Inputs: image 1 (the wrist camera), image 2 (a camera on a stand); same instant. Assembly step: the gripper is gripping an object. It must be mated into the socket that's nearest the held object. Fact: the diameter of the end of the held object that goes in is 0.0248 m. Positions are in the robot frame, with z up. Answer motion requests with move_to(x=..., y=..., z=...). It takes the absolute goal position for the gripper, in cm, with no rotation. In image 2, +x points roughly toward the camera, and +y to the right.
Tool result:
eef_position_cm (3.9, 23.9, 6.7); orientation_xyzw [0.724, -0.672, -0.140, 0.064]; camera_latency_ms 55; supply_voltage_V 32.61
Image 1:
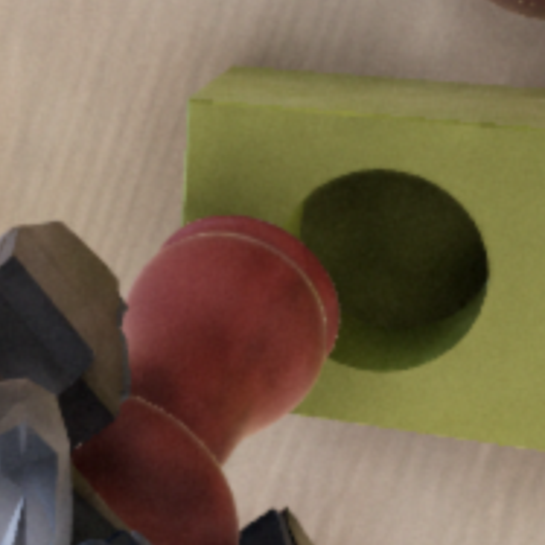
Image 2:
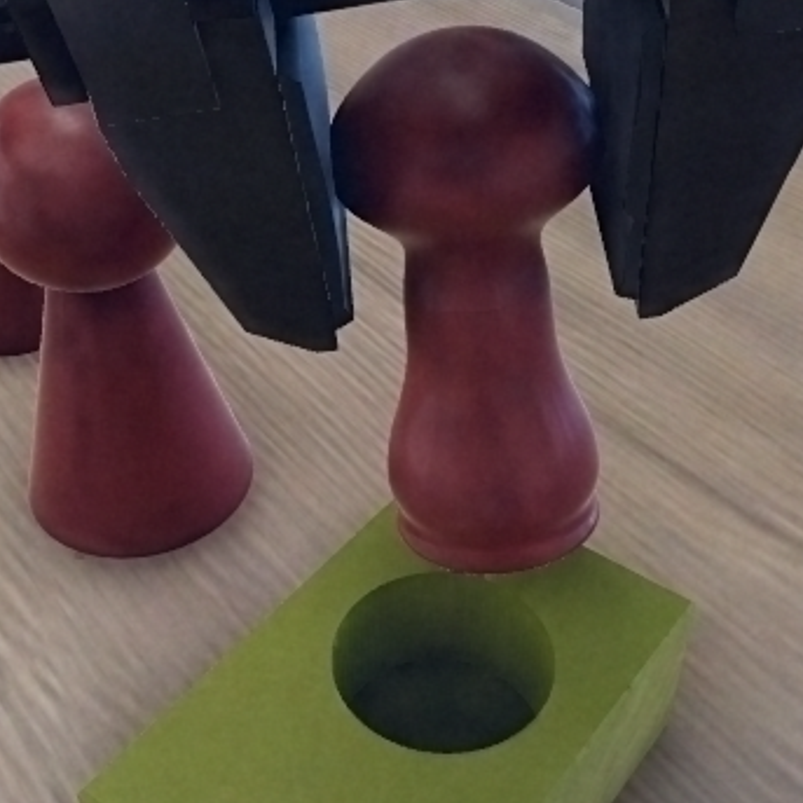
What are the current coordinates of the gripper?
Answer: (3.9, 23.9, 6.7)
